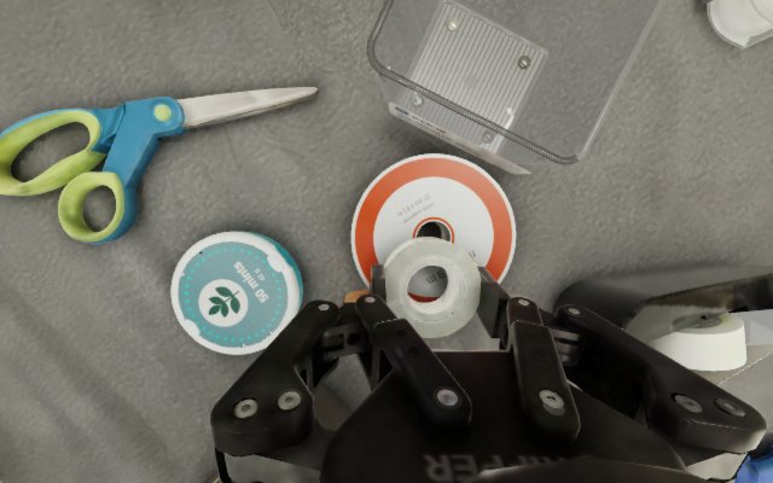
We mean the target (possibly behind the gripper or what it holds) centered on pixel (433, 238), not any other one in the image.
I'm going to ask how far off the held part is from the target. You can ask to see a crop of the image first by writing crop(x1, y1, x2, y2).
crop(210, 43, 650, 483)
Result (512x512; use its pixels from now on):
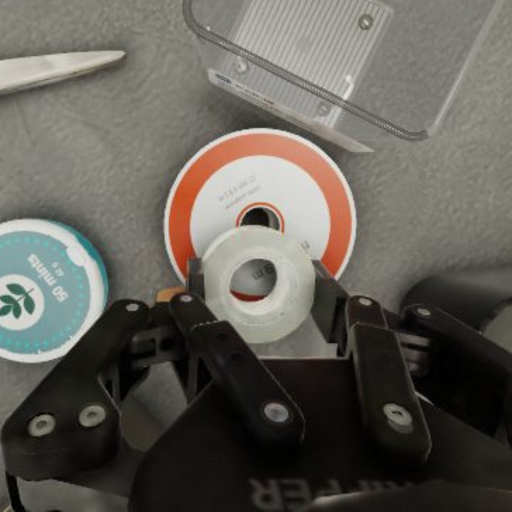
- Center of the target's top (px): (260, 227)
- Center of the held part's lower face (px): (254, 275)
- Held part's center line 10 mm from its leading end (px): (258, 280)
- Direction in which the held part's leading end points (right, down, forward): [-0.04, -0.11, 0.99]
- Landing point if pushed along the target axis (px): (252, 273)
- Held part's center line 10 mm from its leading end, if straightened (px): (258, 280)
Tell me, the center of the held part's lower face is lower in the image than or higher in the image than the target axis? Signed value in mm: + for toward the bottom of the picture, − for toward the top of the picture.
+24.2
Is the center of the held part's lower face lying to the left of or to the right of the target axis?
Left
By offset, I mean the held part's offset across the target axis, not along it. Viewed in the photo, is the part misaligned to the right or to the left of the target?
Left
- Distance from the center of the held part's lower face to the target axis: 24.4 mm
